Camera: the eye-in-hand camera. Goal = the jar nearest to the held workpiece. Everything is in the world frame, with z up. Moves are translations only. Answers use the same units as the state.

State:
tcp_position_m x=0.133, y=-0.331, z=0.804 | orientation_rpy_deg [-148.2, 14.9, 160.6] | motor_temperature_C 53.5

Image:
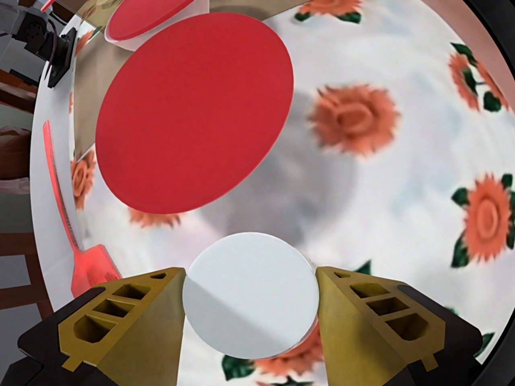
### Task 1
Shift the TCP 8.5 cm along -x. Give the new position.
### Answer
x=0.048, y=-0.331, z=0.804
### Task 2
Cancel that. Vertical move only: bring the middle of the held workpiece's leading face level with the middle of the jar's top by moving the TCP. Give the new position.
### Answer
x=0.133, y=-0.331, z=0.796
